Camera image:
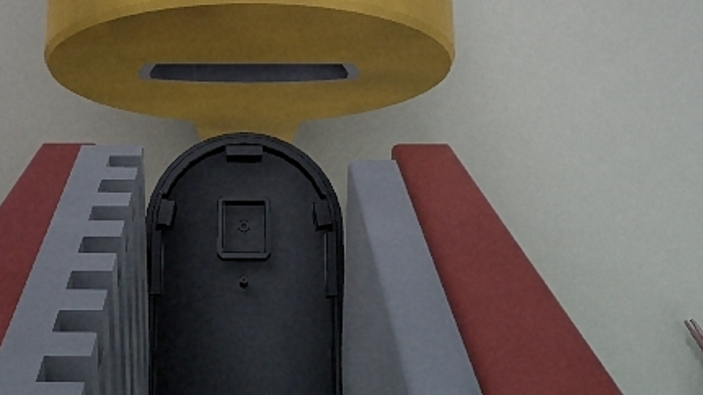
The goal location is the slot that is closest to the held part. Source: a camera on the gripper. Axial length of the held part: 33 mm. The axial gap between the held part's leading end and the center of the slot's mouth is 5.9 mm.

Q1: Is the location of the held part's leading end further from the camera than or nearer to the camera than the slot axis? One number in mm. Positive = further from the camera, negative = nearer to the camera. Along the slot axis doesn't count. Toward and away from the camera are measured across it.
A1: -5

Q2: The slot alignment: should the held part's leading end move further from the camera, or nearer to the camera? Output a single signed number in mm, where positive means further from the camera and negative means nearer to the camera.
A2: 5

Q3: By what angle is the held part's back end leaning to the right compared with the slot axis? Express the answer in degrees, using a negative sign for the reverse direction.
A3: 0

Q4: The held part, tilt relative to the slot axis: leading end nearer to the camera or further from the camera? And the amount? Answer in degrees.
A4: 1° further

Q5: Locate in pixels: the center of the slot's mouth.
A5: x=248, y=73

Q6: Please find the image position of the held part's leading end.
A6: x=244, y=132

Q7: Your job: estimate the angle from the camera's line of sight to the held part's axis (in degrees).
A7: 75

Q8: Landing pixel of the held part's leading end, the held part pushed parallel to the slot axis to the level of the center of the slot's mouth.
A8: x=244, y=55

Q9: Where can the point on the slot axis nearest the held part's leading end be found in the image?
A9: x=248, y=146

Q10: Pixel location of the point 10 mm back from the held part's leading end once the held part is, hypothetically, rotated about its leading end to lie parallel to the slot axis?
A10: x=244, y=268

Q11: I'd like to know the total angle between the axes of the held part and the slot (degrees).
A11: 1

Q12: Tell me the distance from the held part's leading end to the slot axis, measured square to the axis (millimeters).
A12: 5
